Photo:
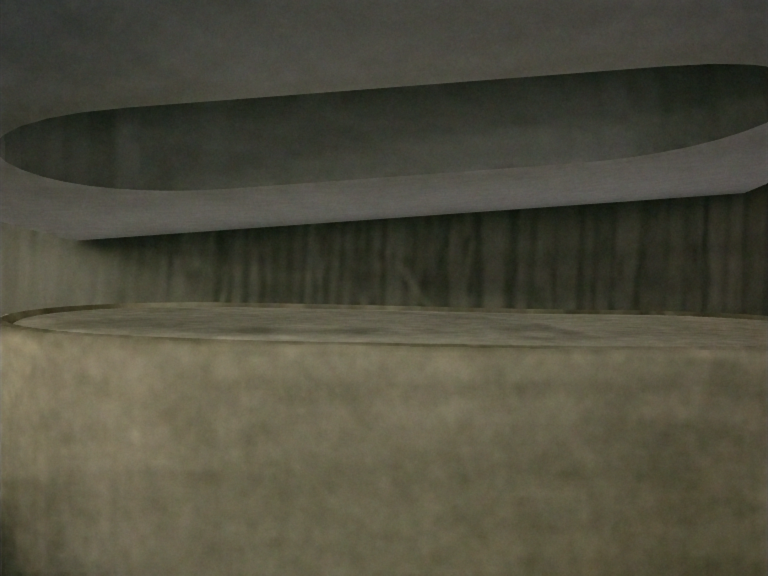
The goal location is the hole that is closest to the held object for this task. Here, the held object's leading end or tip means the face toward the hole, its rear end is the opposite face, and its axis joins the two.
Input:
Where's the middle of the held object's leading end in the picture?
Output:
(430, 317)
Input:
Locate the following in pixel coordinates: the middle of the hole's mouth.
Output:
(398, 141)
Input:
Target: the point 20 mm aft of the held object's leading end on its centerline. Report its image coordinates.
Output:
(426, 546)
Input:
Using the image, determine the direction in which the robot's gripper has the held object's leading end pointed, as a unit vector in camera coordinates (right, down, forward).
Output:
[0.01, -1.00, -0.05]
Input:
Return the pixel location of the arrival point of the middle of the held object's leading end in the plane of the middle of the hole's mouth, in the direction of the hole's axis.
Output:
(416, 119)
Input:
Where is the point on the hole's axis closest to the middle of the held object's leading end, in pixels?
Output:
(410, 319)
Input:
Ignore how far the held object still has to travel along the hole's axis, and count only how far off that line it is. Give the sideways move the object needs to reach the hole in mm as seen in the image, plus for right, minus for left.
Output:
-2 mm
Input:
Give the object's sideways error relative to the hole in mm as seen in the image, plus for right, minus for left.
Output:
+2 mm
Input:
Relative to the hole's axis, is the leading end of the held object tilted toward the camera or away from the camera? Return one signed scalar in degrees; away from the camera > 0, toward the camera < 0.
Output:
-6
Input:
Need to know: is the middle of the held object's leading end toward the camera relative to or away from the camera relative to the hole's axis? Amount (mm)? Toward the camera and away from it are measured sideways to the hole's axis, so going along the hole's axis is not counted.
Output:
Toward, 7 mm
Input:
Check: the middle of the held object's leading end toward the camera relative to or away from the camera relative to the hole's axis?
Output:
Toward
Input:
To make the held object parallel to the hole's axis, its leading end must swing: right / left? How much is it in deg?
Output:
Left, 5°
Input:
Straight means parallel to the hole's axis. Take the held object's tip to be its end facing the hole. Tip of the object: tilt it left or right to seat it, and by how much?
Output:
Left by 5°
